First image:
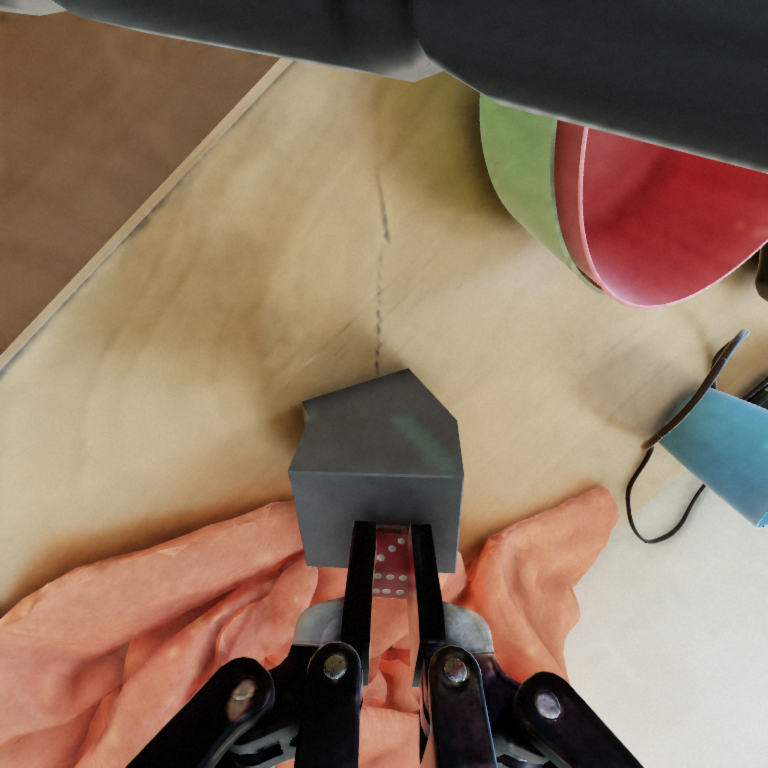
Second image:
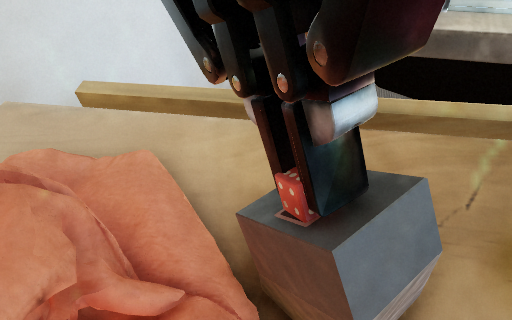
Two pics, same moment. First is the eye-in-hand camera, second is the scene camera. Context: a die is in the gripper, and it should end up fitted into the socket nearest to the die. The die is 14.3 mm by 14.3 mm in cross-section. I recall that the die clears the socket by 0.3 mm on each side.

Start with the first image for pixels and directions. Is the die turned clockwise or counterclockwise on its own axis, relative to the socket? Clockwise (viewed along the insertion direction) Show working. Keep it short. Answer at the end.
Across its leading end, its midline runs from x=367, y=544 to x=409, y=548
Matched to the socket, that would run from x=367, y=547 to x=409, y=546
So it's rolled about 9° clockwise
Answer: Clockwise
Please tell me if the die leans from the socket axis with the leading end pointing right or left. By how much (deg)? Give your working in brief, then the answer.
Leading end at x=388, y=546
10 mm back along its center line: x=388, y=572
If it were straight, that would be at x=386, y=573
The difference has a component of 2.5 px right
At about 3.13 px/mm, that's 2.5 / 3.13 = 0.8 mm
Its rear end leans asin(0.8 / 10) = 5° that way, so its leading end points left
Answer: Left, 5°
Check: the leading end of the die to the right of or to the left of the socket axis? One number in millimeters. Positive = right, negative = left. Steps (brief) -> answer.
Leading end at x=388, y=546, socket at x=380, y=543
Gap along the axis ≈ 0.9 mm
Pushed straight in, it lands at x=388, y=544
Its miss has a component of 7.7 px right
Scale that way ≈ 2.92 px/mm
Offset = 7.7 / 2.92 = 2.6 mm
Answer: 2.6
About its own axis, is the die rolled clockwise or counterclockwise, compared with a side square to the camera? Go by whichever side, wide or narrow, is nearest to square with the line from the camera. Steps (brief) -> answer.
Across its leading end, its midline runs from x=367, y=544 to x=409, y=548
Square to the camera, that would run from x=367, y=546 to x=409, y=546
So it's rolled about 8° clockwise
Answer: Clockwise
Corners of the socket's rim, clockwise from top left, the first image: x=357, y=527, x=402, y=529, x=402, y=558, x=360, y=556
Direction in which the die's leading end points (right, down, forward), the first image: [0.00, -0.49, 0.87]
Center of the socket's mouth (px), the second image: x=307, y=207
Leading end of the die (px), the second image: x=310, y=207
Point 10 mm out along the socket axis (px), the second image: x=299, y=182
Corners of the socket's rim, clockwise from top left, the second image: x=279, y=214, x=308, y=194, x=337, y=201, x=306, y=223
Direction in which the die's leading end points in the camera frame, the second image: [0.26, 0.90, 0.35]
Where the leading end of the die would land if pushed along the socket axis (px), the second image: x=311, y=210
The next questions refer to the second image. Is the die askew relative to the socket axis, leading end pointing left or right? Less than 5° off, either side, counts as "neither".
neither
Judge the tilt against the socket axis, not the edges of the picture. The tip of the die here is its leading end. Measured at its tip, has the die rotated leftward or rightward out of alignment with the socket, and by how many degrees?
Leftward, 3°
